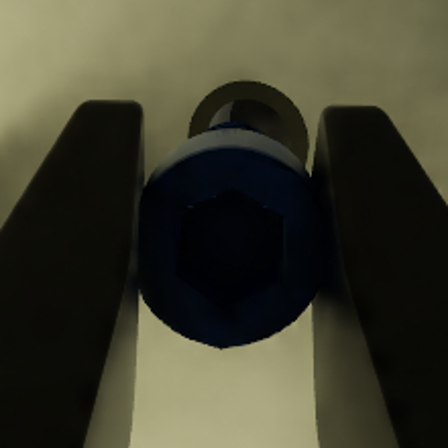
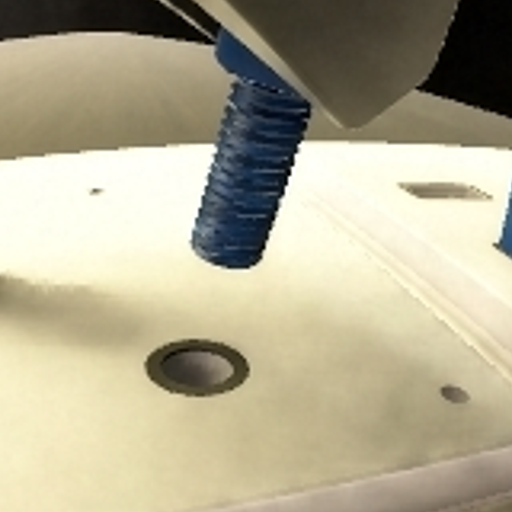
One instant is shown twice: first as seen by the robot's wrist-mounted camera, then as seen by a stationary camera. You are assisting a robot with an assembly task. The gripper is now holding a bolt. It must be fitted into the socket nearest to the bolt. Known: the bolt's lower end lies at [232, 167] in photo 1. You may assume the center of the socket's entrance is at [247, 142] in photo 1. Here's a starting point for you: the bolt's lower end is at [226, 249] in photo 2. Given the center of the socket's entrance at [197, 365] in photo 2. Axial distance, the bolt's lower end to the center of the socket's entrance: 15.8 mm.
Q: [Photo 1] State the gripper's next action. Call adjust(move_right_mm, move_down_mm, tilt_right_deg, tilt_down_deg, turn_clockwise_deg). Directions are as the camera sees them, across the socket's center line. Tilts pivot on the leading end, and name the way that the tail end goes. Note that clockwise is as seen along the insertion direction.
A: adjust(-2.4, 1.5, -14, 4, 0)
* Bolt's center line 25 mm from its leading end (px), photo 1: [229, 234]
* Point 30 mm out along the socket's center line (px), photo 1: [156, 230]
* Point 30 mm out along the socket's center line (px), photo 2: [206, 117]
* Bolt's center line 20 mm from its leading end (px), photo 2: [278, 77]
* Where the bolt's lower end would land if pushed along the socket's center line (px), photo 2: [219, 371]
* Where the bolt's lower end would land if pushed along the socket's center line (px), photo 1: [270, 128]

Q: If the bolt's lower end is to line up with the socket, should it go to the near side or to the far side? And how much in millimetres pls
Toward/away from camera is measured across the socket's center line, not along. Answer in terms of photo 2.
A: Far side, 0.9 mm
